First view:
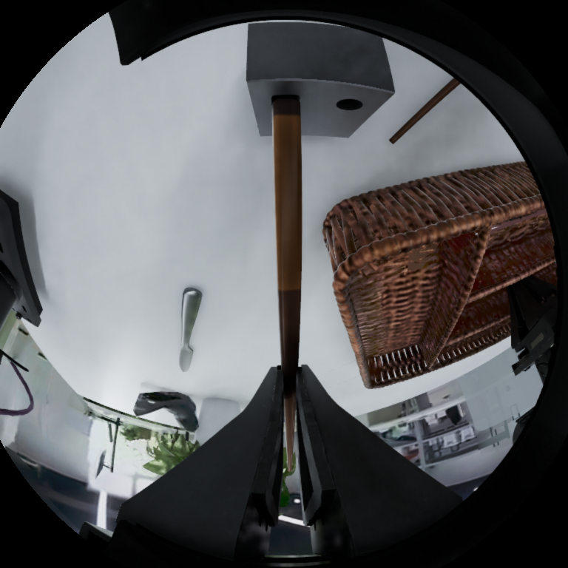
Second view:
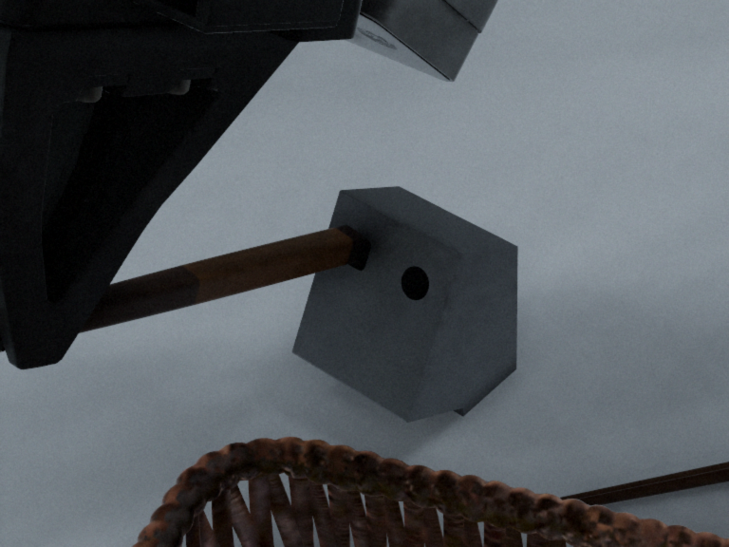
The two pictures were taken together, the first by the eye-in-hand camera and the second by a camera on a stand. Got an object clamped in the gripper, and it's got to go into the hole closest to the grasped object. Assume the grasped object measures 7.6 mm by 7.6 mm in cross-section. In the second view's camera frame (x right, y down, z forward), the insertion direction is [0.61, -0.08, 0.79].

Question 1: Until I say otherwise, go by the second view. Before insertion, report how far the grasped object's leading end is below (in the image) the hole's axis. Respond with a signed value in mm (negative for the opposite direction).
-2

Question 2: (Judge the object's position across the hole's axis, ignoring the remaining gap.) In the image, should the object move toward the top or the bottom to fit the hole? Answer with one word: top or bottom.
bottom

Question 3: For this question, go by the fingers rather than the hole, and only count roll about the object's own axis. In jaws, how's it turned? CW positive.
+6°

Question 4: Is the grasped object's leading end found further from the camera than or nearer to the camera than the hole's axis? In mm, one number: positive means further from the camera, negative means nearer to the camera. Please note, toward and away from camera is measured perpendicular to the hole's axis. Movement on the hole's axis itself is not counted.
-1

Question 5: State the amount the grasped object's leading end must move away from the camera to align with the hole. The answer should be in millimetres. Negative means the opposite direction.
+1

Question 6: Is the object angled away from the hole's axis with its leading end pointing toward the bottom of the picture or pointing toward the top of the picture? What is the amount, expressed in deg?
up, 5°

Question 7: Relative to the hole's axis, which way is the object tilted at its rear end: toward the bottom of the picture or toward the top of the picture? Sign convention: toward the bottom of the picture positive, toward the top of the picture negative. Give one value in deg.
+5

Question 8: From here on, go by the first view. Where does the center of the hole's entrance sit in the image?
(285, 101)

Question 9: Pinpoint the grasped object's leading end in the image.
(285, 102)

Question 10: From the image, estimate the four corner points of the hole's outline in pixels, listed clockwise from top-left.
(271, 95), (300, 94), (298, 106), (271, 107)

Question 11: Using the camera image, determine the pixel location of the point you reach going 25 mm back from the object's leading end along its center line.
(287, 184)

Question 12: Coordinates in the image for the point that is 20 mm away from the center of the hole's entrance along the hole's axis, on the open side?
(287, 161)

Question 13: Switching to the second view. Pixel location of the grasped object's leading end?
(353, 242)

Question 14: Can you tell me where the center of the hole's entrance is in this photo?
(355, 250)

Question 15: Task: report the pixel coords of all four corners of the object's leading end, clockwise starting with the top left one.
(346, 222), (368, 236), (360, 263), (338, 248)

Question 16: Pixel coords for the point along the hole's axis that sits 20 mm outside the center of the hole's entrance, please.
(303, 256)

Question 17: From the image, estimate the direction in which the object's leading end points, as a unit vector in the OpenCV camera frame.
[0.64, -0.18, 0.74]

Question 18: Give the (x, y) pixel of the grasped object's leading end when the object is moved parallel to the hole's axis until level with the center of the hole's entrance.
(357, 242)

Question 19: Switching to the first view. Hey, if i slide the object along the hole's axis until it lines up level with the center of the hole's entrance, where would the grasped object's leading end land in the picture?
(285, 97)

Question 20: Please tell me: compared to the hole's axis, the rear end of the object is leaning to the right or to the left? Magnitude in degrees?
left, 1°

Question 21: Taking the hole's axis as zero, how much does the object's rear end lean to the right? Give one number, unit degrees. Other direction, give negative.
-1
